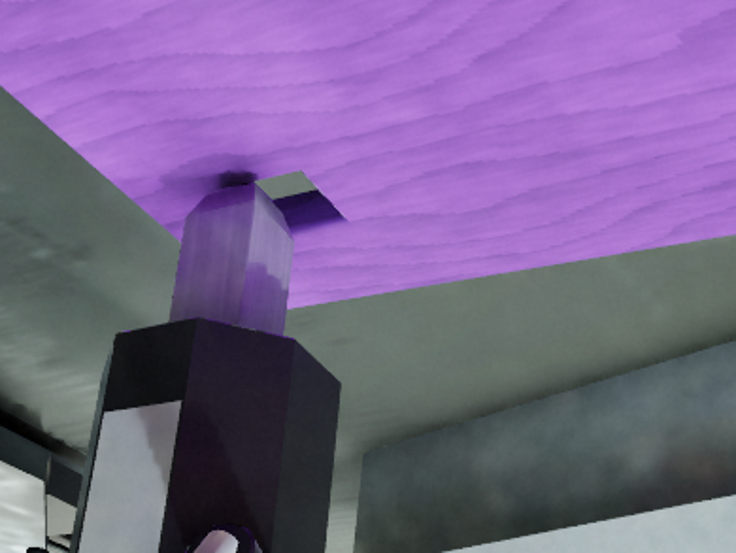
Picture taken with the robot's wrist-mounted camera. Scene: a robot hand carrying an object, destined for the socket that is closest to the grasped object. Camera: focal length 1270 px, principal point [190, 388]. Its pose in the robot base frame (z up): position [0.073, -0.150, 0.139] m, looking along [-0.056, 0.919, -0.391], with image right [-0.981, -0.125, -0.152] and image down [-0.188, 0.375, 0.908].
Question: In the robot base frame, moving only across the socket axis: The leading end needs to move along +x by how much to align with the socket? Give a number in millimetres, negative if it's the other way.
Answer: -5

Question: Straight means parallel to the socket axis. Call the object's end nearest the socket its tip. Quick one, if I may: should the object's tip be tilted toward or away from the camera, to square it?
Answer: Toward

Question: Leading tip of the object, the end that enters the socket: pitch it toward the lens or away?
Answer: Toward the lens

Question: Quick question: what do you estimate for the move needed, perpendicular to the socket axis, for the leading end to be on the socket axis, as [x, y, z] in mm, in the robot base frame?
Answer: [-5.2, 3.3, 0.0]

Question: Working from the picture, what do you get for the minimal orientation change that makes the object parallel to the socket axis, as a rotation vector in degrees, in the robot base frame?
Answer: [-2, 1, 0]

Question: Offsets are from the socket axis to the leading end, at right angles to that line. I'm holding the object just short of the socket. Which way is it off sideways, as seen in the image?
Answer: Left.

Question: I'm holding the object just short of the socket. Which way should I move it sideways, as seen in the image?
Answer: Right.

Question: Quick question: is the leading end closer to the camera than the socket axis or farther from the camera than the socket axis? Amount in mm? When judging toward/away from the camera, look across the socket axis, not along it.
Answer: closer, 4 mm

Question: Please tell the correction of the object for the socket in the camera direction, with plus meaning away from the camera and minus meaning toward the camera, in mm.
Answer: +4 mm

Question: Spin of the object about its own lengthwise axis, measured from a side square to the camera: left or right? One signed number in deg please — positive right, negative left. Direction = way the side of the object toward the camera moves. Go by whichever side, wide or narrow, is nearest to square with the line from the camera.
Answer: -36

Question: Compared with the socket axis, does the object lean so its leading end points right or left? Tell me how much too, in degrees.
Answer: left, 1°

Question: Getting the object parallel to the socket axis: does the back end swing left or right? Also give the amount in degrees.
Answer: left, 1°

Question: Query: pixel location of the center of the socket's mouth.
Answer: [282, 207]

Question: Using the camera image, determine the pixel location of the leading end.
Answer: [244, 203]

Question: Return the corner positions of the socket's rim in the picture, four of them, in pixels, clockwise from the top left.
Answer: [219, 192], [300, 173], [345, 222], [266, 238]

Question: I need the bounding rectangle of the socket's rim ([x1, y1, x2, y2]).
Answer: [219, 173, 345, 238]

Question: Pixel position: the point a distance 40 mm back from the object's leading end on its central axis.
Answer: [201, 505]

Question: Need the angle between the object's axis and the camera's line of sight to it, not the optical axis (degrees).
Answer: 56°

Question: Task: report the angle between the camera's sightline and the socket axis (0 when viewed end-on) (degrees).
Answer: 58°

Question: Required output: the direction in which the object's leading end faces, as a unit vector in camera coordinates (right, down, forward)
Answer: [0.14, -0.89, 0.43]

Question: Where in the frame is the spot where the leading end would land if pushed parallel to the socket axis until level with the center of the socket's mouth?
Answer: [246, 185]

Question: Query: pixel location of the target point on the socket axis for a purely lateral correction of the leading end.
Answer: [280, 224]
